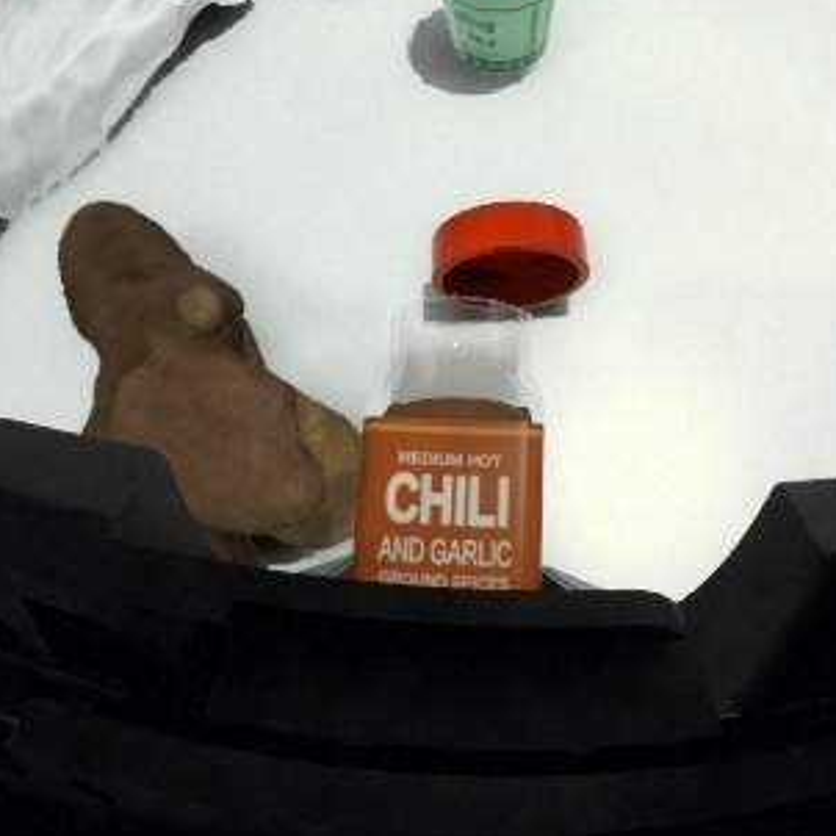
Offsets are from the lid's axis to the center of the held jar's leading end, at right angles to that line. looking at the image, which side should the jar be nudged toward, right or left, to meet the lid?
right
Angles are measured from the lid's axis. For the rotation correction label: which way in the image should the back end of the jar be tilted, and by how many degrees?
Right, 5°
